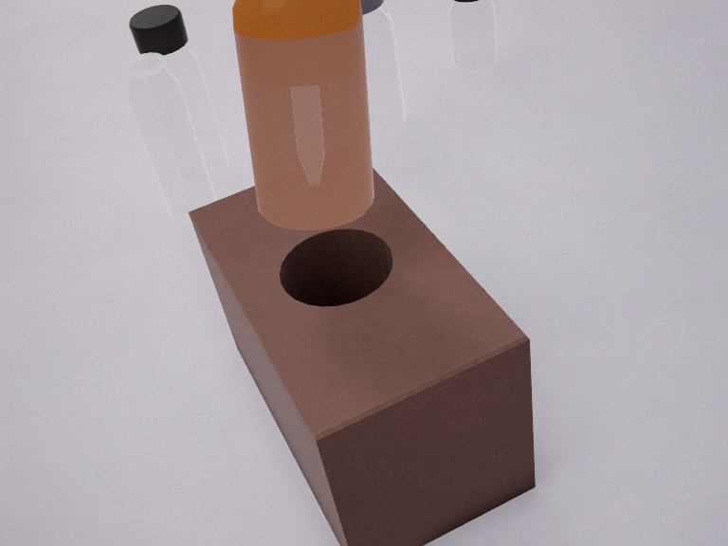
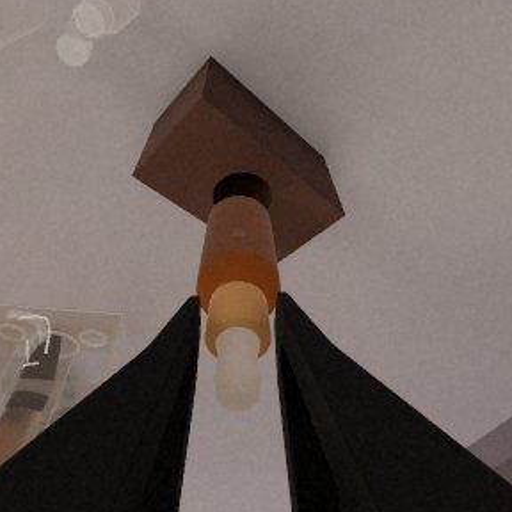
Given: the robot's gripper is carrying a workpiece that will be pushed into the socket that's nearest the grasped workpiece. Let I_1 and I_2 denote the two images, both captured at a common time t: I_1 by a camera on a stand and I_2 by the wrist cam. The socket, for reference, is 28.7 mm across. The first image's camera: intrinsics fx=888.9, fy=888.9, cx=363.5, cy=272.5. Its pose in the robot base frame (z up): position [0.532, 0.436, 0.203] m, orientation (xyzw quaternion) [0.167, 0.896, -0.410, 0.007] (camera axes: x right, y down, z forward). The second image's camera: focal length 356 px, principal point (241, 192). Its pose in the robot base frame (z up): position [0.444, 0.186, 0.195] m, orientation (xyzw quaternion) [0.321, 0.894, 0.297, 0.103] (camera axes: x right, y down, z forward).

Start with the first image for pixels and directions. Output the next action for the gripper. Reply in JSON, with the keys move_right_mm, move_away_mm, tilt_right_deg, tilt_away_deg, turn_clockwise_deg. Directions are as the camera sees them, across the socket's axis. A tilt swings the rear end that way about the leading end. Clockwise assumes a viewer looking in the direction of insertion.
{"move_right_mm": 1.3, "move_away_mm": -1.1, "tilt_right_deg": -7, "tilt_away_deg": -11, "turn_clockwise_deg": 0}
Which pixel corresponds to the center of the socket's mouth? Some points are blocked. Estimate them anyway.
(336, 265)
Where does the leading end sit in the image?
(316, 205)
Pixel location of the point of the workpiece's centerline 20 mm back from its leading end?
(308, 126)
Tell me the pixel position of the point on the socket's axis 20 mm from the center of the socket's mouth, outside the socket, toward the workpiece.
(321, 203)
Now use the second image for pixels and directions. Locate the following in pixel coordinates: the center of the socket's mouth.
(242, 197)
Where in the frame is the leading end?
(239, 222)
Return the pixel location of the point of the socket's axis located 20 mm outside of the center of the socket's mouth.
(242, 225)
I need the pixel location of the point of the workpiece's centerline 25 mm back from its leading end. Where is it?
(238, 254)
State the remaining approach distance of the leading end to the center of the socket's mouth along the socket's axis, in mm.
19 mm
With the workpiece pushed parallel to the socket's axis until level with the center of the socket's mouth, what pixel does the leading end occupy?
(238, 197)
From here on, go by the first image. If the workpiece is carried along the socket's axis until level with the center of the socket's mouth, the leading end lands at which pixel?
(330, 264)
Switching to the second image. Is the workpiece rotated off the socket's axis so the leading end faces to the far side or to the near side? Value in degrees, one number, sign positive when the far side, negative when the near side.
13.1
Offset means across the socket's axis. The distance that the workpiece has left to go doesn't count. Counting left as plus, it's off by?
2 mm
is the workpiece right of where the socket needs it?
no
